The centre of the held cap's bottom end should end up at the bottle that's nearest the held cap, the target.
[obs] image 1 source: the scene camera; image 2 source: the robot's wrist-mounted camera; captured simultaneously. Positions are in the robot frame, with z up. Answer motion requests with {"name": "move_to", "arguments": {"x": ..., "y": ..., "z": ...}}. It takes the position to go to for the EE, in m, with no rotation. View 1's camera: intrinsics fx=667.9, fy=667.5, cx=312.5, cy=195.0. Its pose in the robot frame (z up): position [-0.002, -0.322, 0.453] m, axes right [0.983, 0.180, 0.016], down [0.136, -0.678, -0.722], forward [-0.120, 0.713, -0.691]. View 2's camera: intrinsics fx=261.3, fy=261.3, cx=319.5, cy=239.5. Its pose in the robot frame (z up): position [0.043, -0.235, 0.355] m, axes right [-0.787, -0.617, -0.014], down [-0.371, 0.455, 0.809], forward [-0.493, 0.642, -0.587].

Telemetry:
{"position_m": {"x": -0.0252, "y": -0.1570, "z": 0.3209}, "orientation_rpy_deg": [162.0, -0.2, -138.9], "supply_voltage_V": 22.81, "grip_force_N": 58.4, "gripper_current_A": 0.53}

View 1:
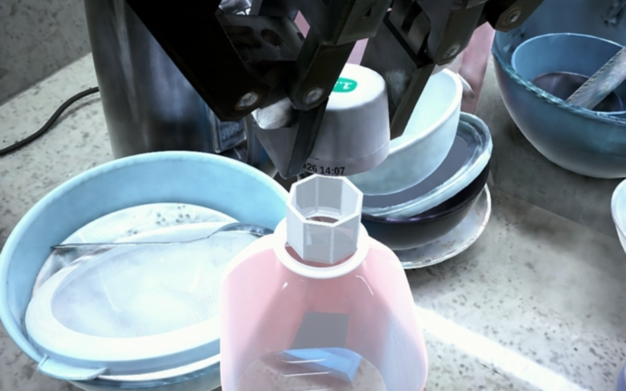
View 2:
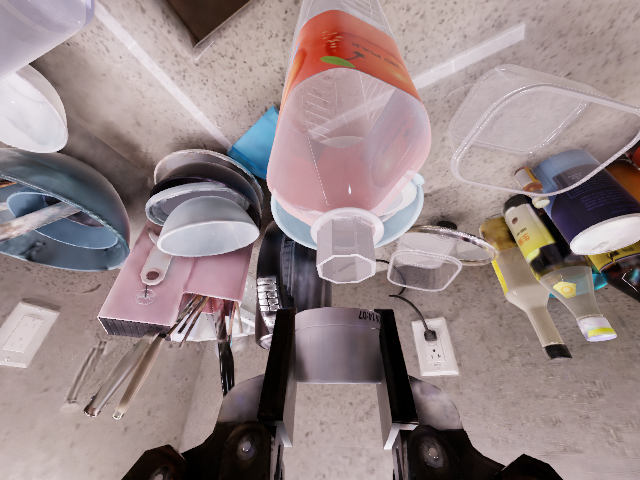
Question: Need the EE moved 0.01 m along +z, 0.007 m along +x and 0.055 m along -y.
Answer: {"name": "move_to", "arguments": {"x": -0.0182, "y": -0.2120, "z": 0.3309}}

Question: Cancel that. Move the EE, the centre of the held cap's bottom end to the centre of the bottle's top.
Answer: {"name": "move_to", "arguments": {"x": -0.0285, "y": -0.1597, "z": 0.3012}}

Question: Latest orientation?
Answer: [162.0, -0.2, -138.9]
